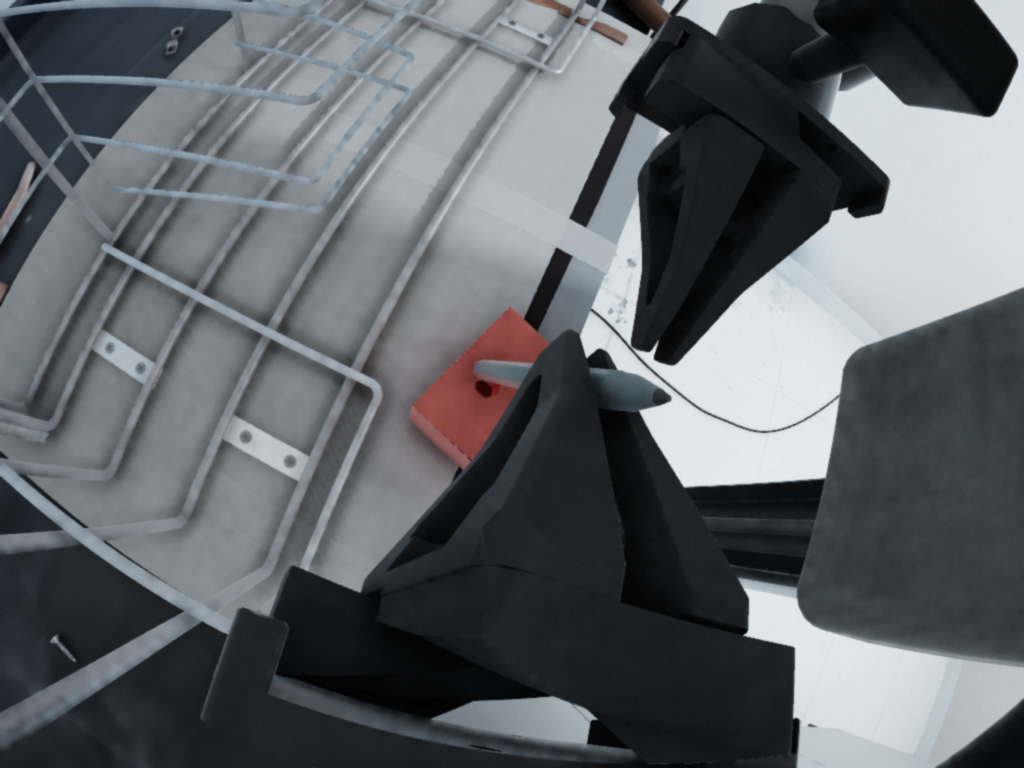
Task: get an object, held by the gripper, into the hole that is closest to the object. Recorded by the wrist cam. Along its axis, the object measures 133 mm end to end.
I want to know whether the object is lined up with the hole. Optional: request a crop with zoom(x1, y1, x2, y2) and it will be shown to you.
zoom(440, 320, 540, 420)
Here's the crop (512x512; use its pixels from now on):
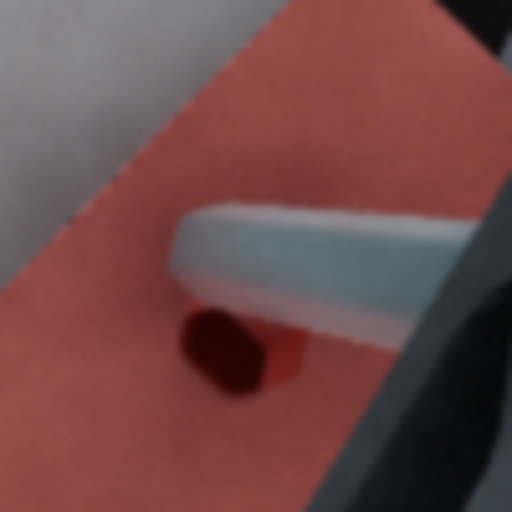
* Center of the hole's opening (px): x=245, y=330
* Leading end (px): x=216, y=254
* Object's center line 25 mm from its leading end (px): x=299, y=266
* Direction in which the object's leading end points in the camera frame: [-0.31, -0.07, 0.95]
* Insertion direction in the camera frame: [-0.25, 0.20, 0.95]
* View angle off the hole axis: 17 degrees
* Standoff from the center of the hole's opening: 3.5 mm
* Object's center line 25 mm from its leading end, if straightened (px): x=281, y=176
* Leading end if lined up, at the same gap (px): x=253, y=322
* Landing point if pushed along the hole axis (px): x=208, y=263
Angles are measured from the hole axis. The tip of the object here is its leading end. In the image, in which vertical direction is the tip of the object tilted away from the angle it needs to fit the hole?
Up
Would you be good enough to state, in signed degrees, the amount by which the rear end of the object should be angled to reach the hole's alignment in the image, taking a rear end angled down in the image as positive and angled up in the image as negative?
-15°
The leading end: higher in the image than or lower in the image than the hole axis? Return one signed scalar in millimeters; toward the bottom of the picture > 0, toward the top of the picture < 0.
-5.7
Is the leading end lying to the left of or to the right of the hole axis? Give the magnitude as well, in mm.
Left, 3.3 mm
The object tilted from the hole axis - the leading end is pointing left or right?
Left
